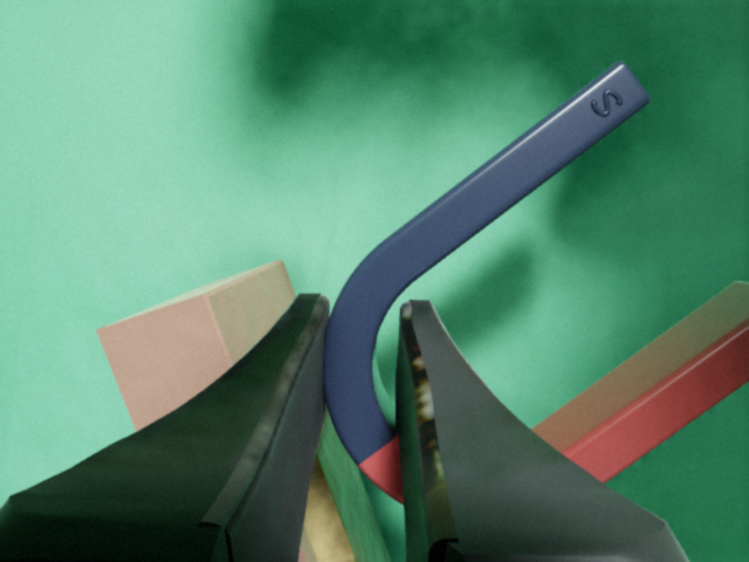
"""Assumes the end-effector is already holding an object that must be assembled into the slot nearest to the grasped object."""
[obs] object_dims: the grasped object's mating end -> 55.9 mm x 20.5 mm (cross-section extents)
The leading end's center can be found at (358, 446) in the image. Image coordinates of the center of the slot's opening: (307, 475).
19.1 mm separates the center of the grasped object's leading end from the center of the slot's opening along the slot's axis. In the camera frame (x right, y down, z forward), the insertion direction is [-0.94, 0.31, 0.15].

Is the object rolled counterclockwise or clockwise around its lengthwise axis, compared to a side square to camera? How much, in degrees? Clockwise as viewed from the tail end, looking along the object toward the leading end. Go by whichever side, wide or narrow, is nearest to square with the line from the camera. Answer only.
counterclockwise, 12.9°
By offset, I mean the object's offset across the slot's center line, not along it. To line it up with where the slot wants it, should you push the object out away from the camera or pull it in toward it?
Push out
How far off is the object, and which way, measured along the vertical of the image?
2.8 mm toward the top
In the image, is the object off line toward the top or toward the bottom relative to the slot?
Toward the top
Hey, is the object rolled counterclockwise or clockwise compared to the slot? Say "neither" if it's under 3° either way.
neither
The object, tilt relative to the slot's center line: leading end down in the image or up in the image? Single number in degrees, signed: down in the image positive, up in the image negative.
+19.5
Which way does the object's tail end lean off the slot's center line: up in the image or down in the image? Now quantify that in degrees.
up, 19.5°
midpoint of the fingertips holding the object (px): (362, 339)
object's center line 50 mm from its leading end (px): (566, 292)
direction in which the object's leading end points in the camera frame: [-0.79, 0.60, 0.07]
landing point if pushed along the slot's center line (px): (268, 472)
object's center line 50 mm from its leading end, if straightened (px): (613, 373)
